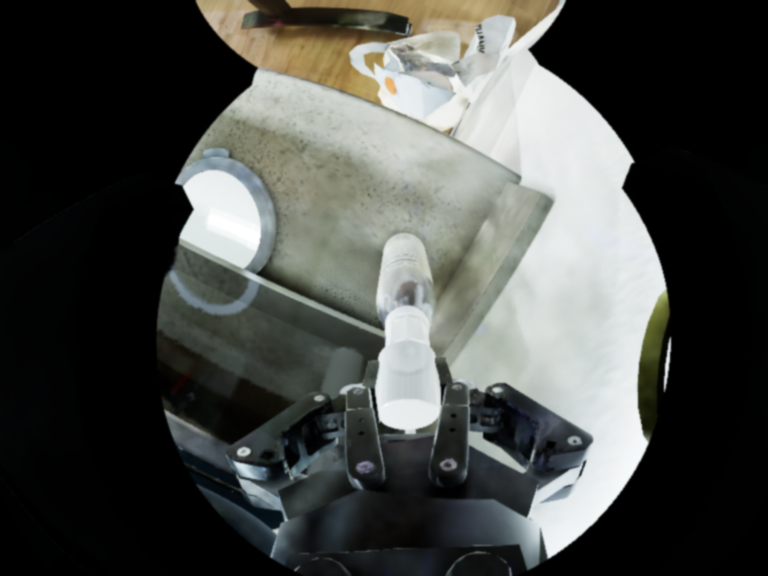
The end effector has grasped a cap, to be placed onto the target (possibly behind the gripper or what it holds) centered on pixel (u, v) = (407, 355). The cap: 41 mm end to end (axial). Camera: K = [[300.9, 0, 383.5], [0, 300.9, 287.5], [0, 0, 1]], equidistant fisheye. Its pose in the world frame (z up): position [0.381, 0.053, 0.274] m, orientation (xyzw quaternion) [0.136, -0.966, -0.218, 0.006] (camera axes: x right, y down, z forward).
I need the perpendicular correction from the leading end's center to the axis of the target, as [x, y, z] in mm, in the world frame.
[-1.0, 1.4, 0.0]

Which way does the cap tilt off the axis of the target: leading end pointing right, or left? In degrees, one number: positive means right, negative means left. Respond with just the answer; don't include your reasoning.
-0.3

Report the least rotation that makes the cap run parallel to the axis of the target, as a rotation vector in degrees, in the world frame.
[9, 4, 0]

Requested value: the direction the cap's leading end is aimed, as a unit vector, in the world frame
[0.06, -0.16, -0.99]

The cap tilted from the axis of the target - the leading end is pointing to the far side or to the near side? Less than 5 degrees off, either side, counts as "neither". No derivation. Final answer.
Near side

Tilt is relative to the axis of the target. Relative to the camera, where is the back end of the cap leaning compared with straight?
Away from the camera

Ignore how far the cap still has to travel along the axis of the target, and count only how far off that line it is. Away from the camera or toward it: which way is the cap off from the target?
toward

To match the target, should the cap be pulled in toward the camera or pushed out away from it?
Pushed out

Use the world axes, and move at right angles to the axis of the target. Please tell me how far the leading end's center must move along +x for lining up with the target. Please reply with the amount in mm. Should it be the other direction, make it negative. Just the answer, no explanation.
-1.0
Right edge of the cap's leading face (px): (435, 358)
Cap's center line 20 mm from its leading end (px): (407, 385)
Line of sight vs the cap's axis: 48.6 degrees
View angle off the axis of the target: 37.9 degrees
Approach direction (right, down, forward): [0.05, -0.42, 0.90]
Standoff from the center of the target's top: 6.6 mm
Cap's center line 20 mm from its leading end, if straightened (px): (407, 381)
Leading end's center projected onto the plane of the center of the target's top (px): (406, 353)
